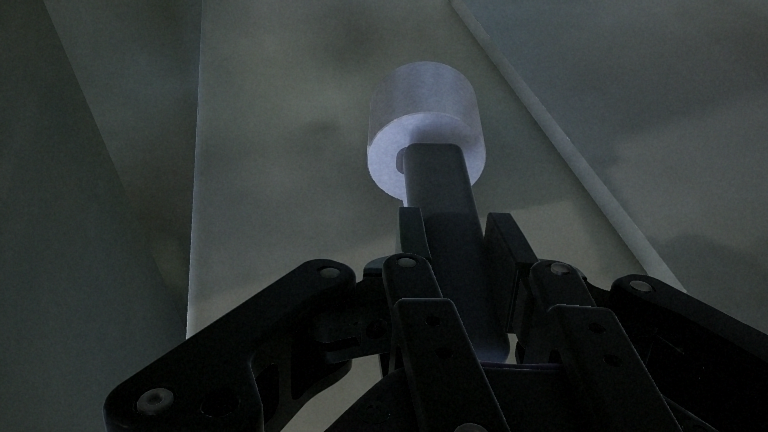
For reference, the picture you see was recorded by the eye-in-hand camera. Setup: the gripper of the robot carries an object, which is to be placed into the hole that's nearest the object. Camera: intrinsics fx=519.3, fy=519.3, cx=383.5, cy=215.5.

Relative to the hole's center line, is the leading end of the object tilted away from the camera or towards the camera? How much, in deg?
1.2° away
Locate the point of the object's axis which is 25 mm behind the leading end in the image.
[438, 192]
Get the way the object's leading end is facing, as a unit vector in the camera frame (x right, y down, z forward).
[-0.04, -0.70, 0.71]
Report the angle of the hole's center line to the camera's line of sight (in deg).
40.4
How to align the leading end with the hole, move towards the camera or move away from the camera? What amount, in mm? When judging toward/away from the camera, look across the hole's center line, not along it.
11.7 mm away
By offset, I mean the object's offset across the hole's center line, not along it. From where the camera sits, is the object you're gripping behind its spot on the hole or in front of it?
In front
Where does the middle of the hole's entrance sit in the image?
[426, 162]
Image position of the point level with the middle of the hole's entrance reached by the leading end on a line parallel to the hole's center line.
[430, 140]
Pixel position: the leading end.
[431, 151]
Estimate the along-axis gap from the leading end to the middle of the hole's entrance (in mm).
7.5
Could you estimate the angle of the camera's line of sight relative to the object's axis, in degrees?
38.3
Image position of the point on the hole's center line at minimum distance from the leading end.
[426, 173]
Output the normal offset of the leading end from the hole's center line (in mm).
12.0
